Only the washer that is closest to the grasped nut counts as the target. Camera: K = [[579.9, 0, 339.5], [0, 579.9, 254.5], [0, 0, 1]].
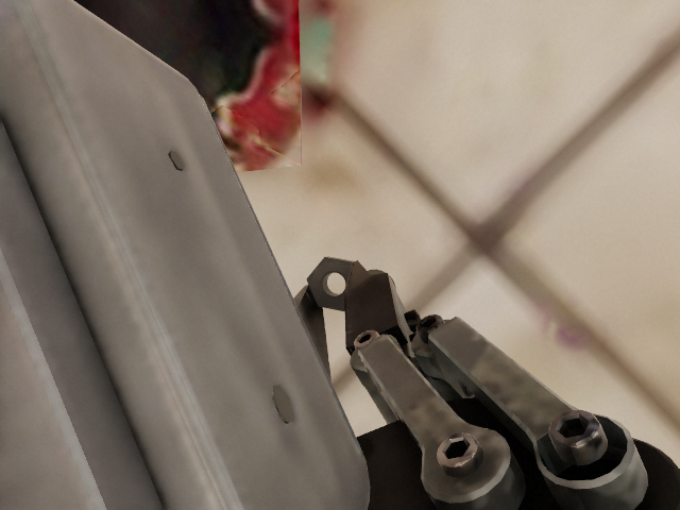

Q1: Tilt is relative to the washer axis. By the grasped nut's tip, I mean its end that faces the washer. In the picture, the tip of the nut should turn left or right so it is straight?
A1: right

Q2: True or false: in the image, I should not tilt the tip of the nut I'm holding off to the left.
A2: True

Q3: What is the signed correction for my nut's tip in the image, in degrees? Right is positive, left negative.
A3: 6°

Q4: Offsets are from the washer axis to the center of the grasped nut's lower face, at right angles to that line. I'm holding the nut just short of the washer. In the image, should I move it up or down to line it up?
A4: down

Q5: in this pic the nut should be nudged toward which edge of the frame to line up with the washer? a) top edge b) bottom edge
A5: b

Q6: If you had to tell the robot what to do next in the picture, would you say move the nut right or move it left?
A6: I'd say move it right.

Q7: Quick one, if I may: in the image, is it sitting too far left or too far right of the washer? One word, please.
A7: left

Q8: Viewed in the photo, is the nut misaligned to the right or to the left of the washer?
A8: Left
